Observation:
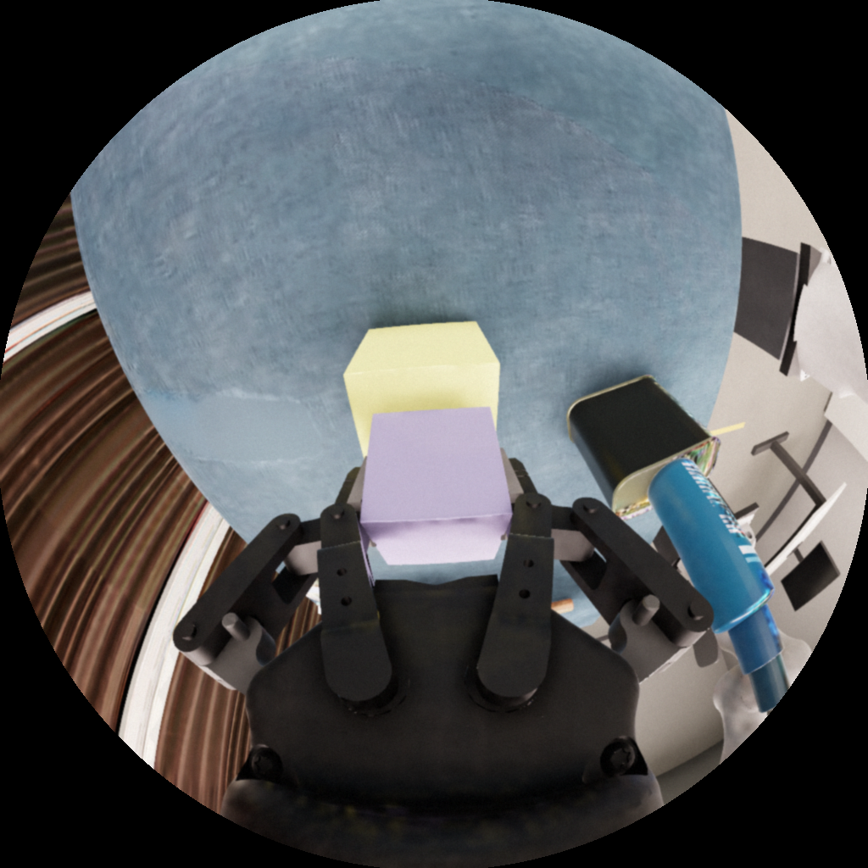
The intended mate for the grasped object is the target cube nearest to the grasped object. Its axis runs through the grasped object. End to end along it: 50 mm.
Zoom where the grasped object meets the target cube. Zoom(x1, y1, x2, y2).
zoom(280, 280, 580, 580)
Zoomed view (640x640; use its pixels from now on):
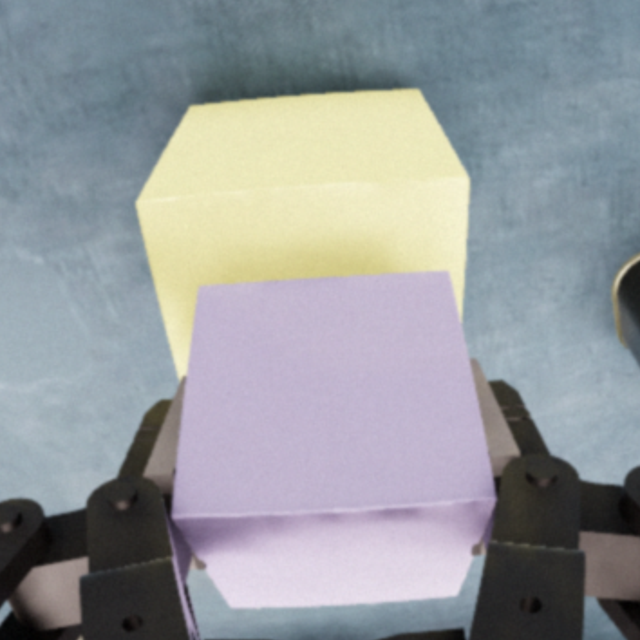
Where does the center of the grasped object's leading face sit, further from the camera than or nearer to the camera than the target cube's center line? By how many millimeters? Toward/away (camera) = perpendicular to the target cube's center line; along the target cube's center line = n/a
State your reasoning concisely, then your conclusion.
Leading end at (329, 355), target cube at (313, 325)
Gap along the axis ≈ 7.3 mm
Pushed straight on, it lands at (328, 335)
Its miss has a component of 10.3 px further from the camera
Scale that way ≈ 3.45 px/mm
Offset = 10.3 / 3.45 = 3.0 mm
So: further, 3.0 mm
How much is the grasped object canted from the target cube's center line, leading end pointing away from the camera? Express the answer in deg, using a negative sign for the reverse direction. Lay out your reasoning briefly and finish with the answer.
If it were straight, the grasped object would be seen about 39° from end-on
It's seen about 51° from end-on
Its back end leans 51 - 39 = 12° further from the camera, so its leading end points nearer to the camera
So: -12
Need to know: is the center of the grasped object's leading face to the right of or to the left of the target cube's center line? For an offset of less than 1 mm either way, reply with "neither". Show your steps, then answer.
Leading end at (329, 355), target cube at (313, 325)
Gap along the axis ≈ 7.3 mm
Pushed straight on, it lands at (328, 335)
Its miss has a component of 15.4 px to the right
Scale that way ≈ 4.3 px/mm
Offset = 15.4 / 4.3 = 3.6 mm
So: right
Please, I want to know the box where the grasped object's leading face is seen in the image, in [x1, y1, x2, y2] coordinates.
[197, 268, 449, 420]
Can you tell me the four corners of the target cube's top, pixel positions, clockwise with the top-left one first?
(132, 201), (471, 176), (454, 422), (194, 438)
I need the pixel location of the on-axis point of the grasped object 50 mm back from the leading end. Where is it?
(339, 568)
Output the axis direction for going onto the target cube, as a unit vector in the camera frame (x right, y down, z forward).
[-0.03, -0.60, 0.80]
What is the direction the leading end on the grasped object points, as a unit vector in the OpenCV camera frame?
[-0.04, -0.76, 0.65]
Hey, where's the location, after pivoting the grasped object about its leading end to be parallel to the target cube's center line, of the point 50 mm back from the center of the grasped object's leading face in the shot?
(337, 540)
